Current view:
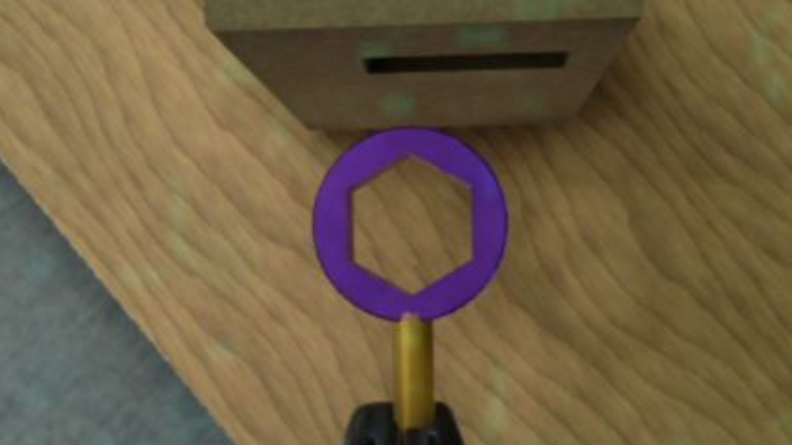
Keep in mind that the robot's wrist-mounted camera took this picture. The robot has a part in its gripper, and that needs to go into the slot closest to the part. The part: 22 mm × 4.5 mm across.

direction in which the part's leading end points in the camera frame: [-0.01, -1.00, 0.02]
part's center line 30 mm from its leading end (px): [412, 392]
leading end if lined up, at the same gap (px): [466, 135]
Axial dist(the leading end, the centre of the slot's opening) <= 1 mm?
no
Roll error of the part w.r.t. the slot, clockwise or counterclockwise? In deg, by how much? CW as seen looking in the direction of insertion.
counterclockwise, 3°
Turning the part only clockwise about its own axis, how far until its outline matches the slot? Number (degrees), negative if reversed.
3
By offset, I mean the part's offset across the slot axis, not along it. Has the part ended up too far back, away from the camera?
No
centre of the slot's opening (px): [465, 63]
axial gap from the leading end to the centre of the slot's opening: 8.8 mm
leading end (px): [409, 128]
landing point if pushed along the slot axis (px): [408, 52]
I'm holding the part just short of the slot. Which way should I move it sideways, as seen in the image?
Right.
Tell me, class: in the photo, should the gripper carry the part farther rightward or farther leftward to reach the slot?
It should carry it farther rightward.
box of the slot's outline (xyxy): [360, 51, 571, 73]
